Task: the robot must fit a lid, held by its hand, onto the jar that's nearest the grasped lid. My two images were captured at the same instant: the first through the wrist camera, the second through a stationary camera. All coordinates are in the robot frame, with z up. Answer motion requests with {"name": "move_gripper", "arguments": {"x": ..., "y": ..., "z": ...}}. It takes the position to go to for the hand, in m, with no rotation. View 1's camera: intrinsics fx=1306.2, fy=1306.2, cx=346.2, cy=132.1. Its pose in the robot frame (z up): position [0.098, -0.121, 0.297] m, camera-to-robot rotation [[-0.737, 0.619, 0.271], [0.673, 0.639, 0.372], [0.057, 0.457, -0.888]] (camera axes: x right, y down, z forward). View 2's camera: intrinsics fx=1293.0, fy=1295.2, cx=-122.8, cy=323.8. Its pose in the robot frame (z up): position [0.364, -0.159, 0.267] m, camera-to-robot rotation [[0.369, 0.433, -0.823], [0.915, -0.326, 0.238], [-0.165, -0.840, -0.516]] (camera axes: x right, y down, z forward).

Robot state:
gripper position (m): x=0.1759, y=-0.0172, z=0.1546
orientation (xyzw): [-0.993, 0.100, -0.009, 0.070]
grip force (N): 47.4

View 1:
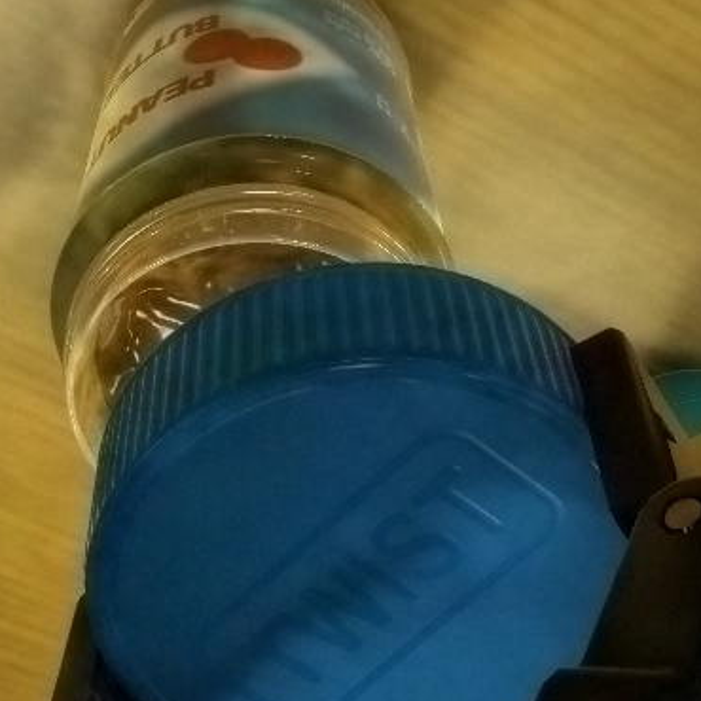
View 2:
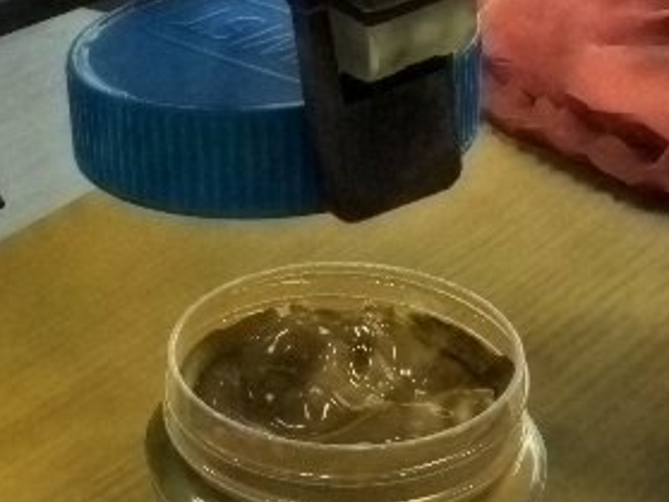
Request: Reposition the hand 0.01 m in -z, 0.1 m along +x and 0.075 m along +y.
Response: {"name": "move_gripper", "arguments": {"x": 0.2759, "y": 0.0578, "z": 0.1446}}
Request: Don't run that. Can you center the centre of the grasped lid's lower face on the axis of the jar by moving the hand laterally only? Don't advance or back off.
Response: {"name": "move_gripper", "arguments": {"x": 0.1967, "y": -0.0167, "z": 0.1546}}
